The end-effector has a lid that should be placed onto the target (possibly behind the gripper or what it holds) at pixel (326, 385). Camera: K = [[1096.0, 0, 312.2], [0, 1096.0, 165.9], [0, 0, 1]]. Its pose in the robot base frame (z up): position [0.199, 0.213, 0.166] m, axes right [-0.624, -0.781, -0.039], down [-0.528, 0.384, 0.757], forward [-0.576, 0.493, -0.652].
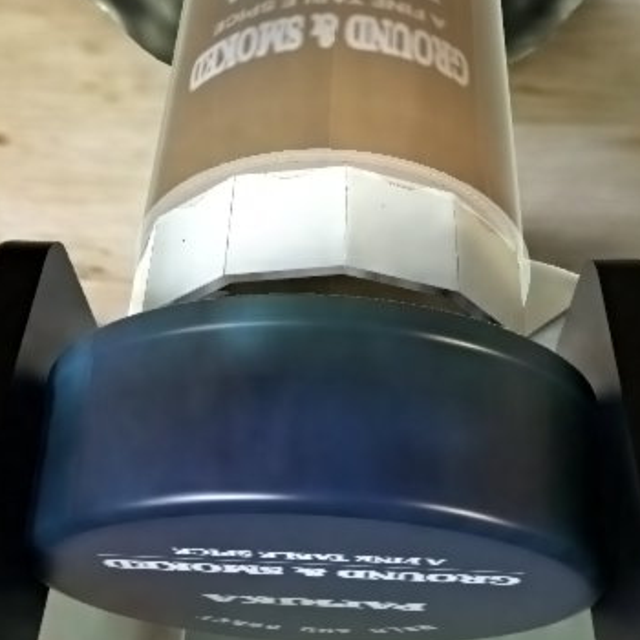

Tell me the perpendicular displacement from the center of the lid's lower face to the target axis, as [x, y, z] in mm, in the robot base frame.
[-10.1, 7.7, 0.0]

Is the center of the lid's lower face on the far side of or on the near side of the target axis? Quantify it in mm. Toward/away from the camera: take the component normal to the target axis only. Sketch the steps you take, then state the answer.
Leading end at (320, 415), target at (326, 385)
Gap along the axis ≈ 10.4 mm
Pushed straight on, it lands at (324, 323)
Its miss has a component of 62.2 px to the near side
Scale that way ≈ 4.9 px/mm
Offset = 62.2 / 4.9 = 12.7 mm
Answer: near side, 12.7 mm

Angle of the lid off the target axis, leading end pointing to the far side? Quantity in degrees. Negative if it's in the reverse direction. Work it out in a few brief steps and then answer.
If it were straight, the lid would be seen about 62° from end-on
It's seen about 69° from end-on
Its tail end leans 69 - 62 = 7° to the far side, so its leading end points to the near side
Answer: -7

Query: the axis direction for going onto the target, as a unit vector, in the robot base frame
[0.00, 0.00, -1.00]

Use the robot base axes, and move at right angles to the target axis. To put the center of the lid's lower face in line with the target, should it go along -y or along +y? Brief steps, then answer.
Move right ≈ 0.4 mm, along [-0.63, -0.77, 0.00]
Move to the far side ≈ 12.7 mm, along [-0.77, 0.63, 0.00]
y: 0.4 × -0.77 + 12.7 × 0.63 = 7.7 mm
Answer: +y

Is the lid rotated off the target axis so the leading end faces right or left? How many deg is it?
0°

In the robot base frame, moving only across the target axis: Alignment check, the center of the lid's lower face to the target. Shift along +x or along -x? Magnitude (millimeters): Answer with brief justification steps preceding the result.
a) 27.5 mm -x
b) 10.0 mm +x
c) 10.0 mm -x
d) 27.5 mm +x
Move right ≈ 0.4 mm, along [-0.63, -0.77, 0.00]
Move to the far side ≈ 12.7 mm, along [-0.77, 0.63, 0.00]
x: 0.4 × -0.63 + 12.7 × -0.77 = -10.0 mm
Answer: c
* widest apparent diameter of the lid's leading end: 550 px
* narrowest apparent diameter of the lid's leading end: 203 px
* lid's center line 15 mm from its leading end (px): (313, 578)
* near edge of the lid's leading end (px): (324, 292)
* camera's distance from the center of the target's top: 12.4 cm
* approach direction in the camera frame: [0.04, -0.76, 0.65]
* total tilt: 7°
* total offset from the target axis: 12.7 mm
